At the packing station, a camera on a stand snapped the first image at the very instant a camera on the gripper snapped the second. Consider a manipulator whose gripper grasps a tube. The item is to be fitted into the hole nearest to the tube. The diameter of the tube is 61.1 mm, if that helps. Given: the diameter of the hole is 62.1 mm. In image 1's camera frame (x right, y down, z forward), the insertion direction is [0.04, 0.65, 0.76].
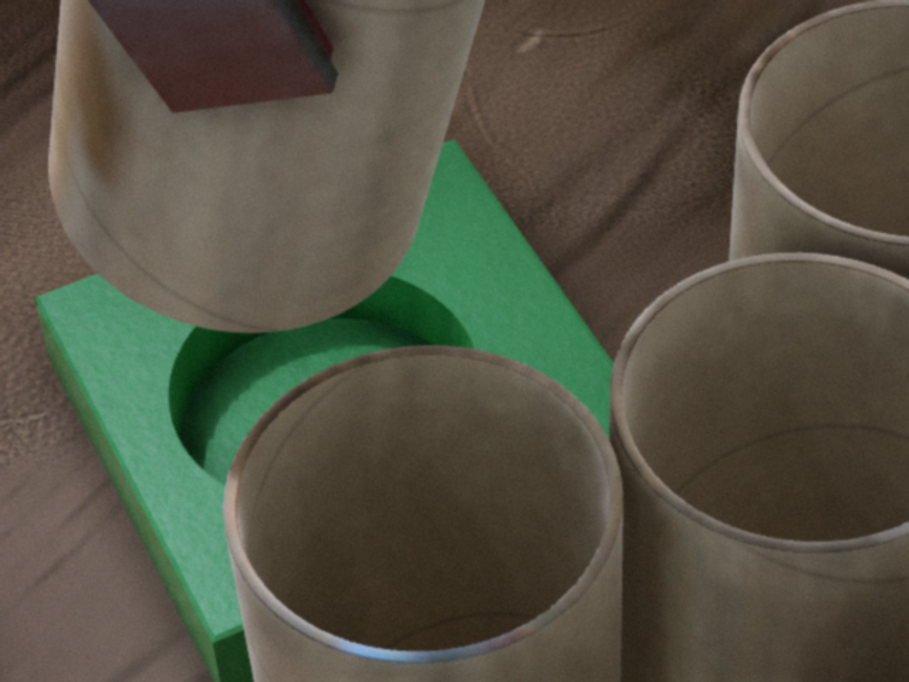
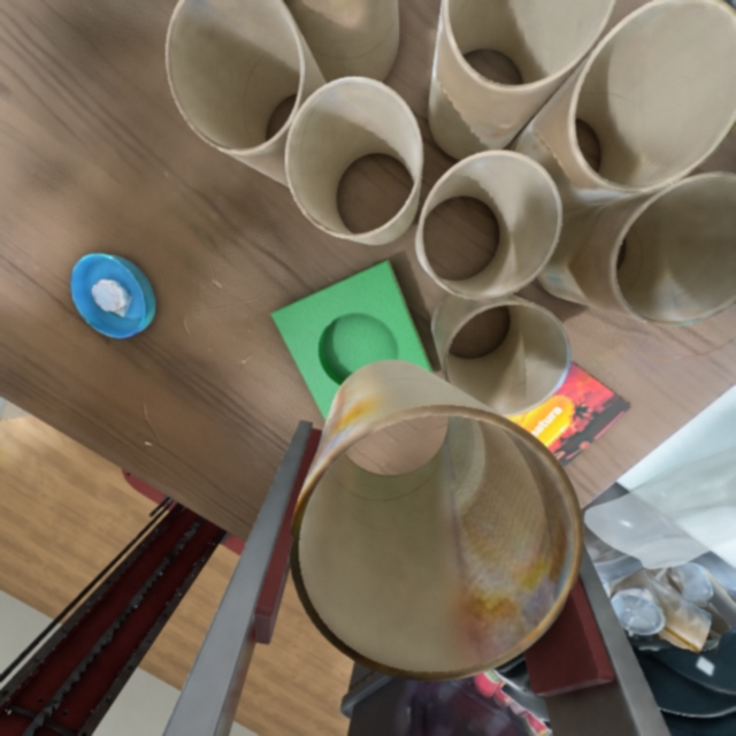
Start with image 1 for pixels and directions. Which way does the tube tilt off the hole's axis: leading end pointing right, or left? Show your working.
Leading end at (238, 174)
10 mm back along its center line: (244, 137)
If it were straight, that would be at (231, 130)
The difference has a component of 12.4 px right
At about 6.27 px/mm, that's 12.4 / 6.27 = 2.0 mm
Its tail end leans asin(2.0 / 10) = 12° that way, so its leading end points left
Final answer: left

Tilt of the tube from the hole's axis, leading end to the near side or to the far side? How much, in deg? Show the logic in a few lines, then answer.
If it were straight, the tube would be seen about 45° from end-on
It's seen about 36° from end-on
Its tail end leans 45 - 36 = 9° to the near side, so its leading end points to the far side
Final answer: far side, 9 degrees

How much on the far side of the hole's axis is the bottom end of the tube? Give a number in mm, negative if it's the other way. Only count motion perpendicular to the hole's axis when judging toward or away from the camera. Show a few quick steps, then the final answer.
Image 1: leading end at (238, 174), hole at (323, 382)
Image 2: leading end at (391, 420), hole at (357, 353)
Let g be the gap along the axis, d the offset away from image 1's camera, and s the offset to the right in image 1
s ≈ -10.1 mm
In image 1 it looks 35.5 mm out along the axis: 0.64 g + 0.76 d + 0.01 s = 35.5
In image 2 it looks 31.0 mm across the axis (right is positive): -0.83 d - 0.56 s = 31.0
Solving: g = 91.9 mm, d = -30.5 mm
Final answer: -30.5
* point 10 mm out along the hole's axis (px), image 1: (319, 350)
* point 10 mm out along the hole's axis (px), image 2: (355, 357)
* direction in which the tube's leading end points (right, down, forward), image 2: [-0.03, -0.12, 0.99]
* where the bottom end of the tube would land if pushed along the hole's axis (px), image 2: (398, 363)
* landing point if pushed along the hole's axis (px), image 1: (289, 511)

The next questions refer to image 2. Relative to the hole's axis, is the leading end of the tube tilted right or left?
left

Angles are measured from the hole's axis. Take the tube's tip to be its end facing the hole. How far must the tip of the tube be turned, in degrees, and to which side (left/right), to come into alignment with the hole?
5 degrees, right

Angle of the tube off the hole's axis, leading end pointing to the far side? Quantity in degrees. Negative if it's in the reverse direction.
14

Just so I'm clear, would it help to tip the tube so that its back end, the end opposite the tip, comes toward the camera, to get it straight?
No
